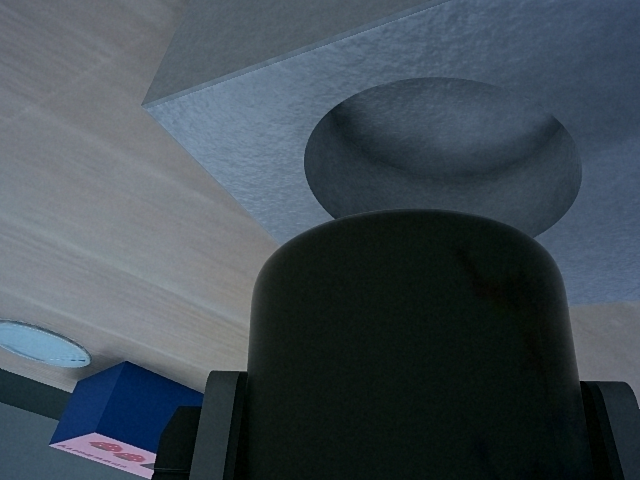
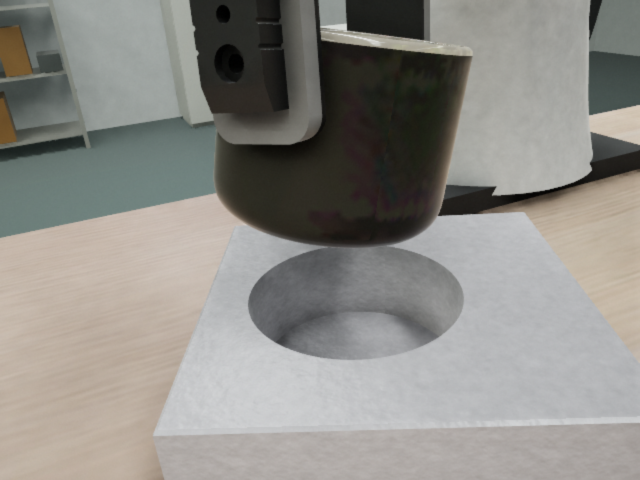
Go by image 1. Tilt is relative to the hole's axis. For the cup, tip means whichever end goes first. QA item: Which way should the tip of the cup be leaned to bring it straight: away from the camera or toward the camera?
The tip should be leaned 7.4° away from the camera.
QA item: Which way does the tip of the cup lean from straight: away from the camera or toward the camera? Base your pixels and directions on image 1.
The tip leans 7.4° toward the camera.
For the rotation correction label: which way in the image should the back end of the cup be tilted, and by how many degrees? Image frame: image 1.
Left, 8.4°
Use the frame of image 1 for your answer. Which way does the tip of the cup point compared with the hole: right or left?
Left
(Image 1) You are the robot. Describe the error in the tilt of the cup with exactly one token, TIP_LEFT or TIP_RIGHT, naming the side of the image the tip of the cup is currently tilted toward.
TIP_LEFT
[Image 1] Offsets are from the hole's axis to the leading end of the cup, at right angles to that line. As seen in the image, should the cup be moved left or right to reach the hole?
Right
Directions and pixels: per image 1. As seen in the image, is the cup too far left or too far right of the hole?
Too far left
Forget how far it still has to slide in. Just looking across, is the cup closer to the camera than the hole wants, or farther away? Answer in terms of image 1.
closer
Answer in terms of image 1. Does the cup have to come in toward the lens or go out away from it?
out
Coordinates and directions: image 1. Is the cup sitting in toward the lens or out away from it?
in
